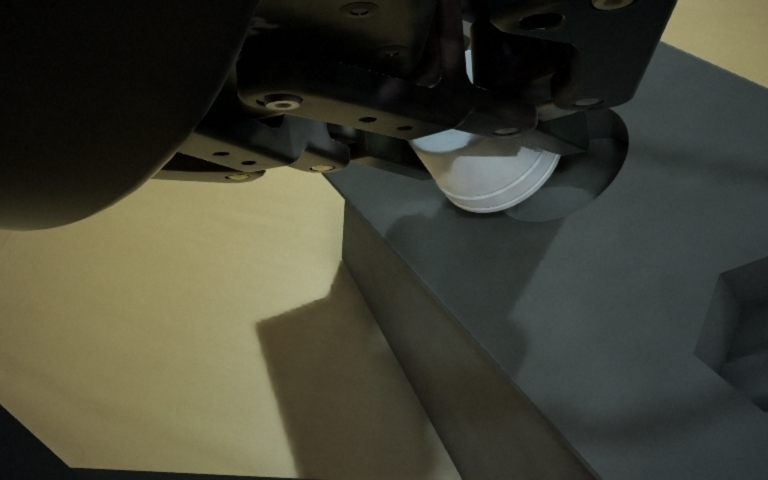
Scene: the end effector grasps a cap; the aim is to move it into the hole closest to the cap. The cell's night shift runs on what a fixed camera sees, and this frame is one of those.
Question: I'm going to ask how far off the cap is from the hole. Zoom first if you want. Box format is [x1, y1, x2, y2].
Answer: [290, 20, 660, 390]
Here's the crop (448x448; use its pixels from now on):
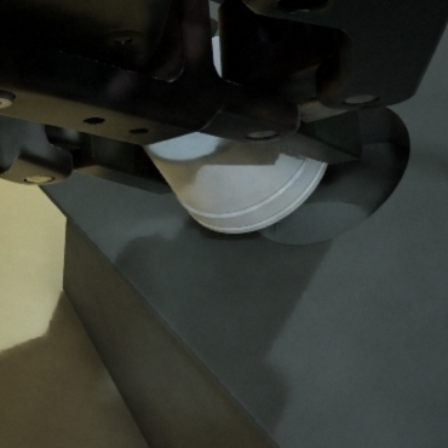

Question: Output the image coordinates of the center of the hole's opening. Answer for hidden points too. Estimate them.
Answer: (324, 170)

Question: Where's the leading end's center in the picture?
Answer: (255, 163)

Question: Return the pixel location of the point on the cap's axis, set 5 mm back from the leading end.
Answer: (244, 150)

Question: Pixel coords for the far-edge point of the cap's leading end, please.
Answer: (222, 118)

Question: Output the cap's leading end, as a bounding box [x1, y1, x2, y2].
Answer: [183, 97, 332, 234]

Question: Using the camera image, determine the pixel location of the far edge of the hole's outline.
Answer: (289, 126)

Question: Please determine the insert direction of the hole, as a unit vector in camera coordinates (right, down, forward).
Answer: [0.55, 0.55, 0.62]

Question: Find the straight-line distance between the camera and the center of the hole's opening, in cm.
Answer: 22.8 cm

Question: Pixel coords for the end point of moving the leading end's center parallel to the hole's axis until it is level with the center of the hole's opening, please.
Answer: (277, 193)

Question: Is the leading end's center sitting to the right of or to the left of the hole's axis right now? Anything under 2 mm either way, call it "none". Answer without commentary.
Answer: Left

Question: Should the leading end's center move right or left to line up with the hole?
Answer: Right

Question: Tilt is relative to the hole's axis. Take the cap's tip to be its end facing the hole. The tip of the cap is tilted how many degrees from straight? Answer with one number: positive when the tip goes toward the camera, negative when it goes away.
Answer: -6.8°

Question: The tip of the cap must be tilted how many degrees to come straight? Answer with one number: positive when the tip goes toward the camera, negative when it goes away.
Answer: +6.8°

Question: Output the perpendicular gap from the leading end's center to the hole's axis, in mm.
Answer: 10.6
